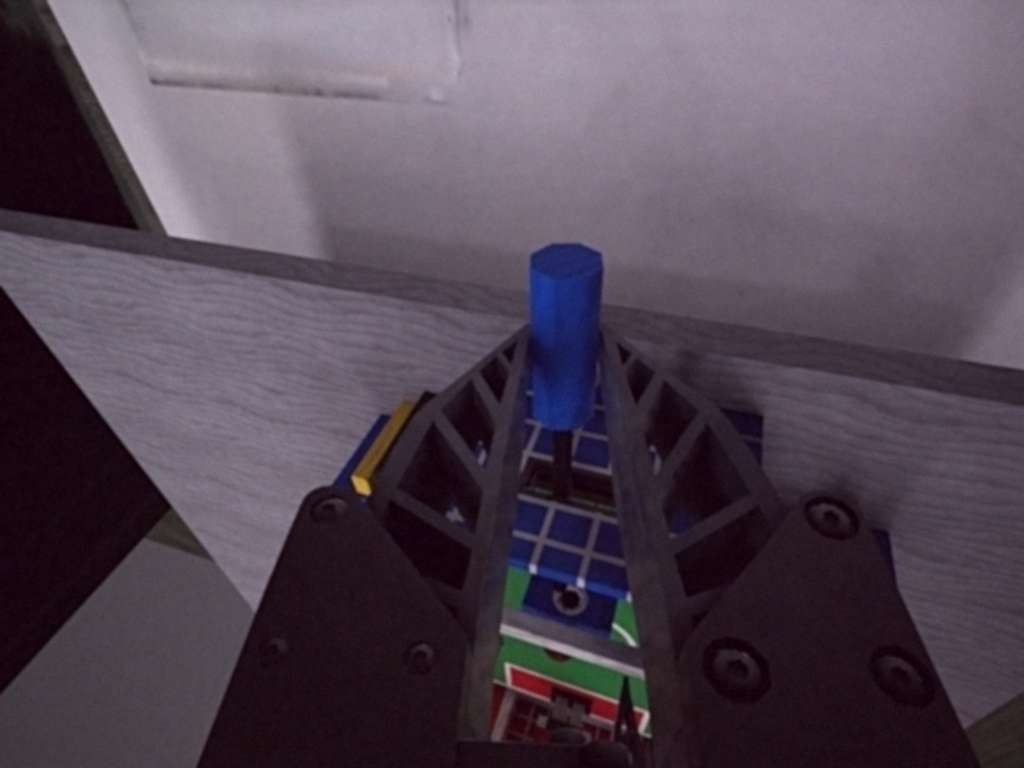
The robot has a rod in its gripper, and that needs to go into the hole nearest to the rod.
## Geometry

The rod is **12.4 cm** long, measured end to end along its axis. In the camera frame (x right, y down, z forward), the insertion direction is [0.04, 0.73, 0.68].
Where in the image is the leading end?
(559, 589)
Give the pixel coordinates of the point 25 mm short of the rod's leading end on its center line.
(560, 547)
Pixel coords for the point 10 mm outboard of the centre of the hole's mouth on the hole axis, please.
(571, 584)
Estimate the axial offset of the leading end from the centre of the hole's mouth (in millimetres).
9.3
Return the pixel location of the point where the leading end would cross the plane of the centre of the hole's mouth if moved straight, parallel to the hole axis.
(559, 602)
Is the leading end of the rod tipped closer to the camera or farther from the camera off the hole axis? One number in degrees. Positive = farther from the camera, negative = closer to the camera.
-1
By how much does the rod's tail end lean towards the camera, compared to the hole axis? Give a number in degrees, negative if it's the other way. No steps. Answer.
-1
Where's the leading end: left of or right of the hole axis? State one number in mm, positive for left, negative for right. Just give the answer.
3.8
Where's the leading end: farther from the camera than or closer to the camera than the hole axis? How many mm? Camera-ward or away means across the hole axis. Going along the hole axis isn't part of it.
2.0 mm closer
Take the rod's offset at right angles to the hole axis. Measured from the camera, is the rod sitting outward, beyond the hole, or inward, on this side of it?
Inward
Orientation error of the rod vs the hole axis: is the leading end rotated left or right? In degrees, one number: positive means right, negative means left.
1
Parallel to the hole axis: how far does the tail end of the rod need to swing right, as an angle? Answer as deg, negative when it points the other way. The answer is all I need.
1
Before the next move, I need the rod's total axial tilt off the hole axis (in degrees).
2
